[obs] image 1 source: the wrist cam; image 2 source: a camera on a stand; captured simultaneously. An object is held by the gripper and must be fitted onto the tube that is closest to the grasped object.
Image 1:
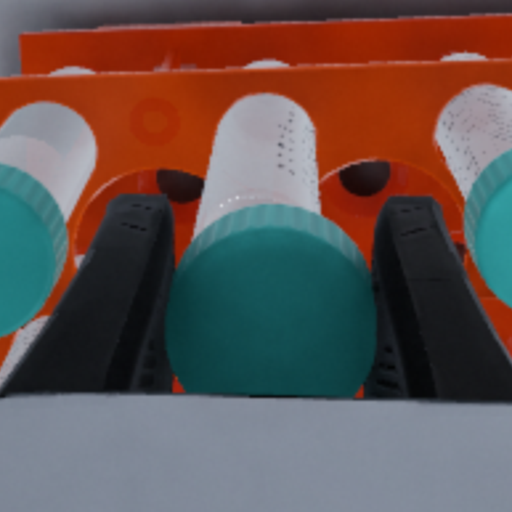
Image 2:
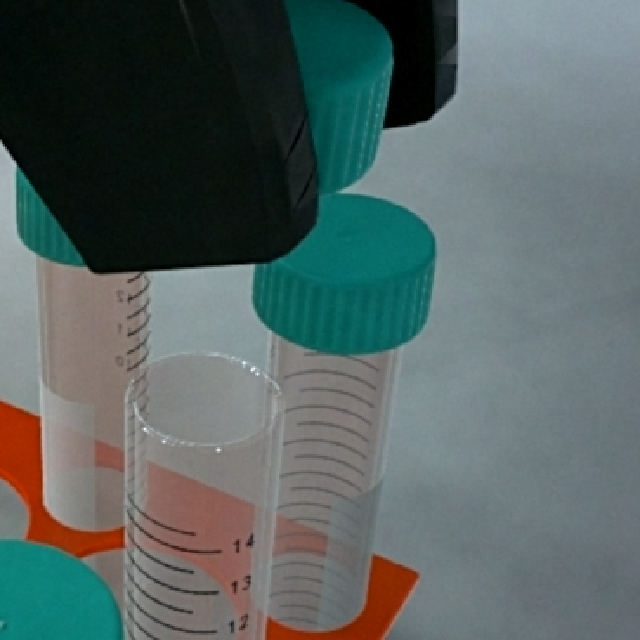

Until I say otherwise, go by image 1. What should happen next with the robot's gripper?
Tilt the object's tail end 3° further from the camera, pivoting on its leading end. Move the object 2.1 mm to the left and 4.8 mm further from the camera. Then slide it straight on.
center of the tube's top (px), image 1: [256, 253]
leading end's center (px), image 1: [272, 304]
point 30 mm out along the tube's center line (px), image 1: [250, 336]
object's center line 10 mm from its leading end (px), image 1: [271, 331]
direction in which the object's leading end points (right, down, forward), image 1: [0.00, -0.10, 1.00]
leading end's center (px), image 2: [251, 139]
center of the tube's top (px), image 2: [204, 398]
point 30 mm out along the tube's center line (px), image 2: [216, 149]
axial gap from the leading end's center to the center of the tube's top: 33.5 mm
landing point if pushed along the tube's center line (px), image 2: [233, 427]
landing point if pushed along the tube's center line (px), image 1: [275, 216]
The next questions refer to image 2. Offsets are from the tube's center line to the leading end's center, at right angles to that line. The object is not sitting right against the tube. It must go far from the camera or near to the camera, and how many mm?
Far from the camera, by 4.3 mm.
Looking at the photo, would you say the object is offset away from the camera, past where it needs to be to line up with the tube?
No
